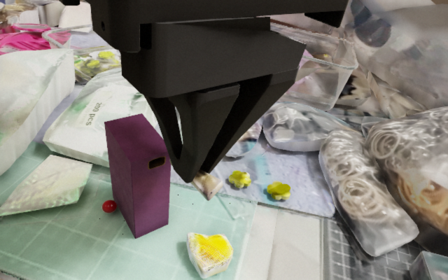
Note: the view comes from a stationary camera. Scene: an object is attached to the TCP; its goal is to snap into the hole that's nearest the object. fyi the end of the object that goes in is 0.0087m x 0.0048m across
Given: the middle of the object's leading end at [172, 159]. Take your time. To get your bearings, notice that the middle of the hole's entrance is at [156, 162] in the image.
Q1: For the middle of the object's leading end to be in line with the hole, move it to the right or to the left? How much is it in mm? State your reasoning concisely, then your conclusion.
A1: Leading end at [172, 159], hole at [156, 162]
Gap along the axis ≈ 4.9 mm
Pushed straight in, it lands at [169, 154]
Its miss has a component of 14.5 px to the right
Scale that way ≈ 1.64 px/mm
Offset = 14.5 / 1.64 = 8.8 mm
=> Left, 8.8 mm
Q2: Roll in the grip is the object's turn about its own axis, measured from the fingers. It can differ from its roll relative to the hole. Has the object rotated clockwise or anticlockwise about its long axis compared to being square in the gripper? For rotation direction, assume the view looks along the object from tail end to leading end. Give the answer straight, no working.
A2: Anticlockwise
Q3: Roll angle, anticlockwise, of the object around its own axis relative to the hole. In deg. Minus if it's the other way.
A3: 13
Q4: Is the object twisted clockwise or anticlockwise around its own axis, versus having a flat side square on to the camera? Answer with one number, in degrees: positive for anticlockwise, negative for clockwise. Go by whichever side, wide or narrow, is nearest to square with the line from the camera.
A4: -27
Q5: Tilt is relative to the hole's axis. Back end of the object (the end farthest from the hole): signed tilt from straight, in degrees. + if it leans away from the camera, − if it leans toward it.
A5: -9°
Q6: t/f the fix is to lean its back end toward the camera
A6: false
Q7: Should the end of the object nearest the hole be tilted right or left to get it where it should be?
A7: right
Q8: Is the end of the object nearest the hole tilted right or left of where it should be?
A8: left
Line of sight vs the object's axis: 41°
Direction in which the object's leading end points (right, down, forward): [-0.64, -0.35, 0.68]
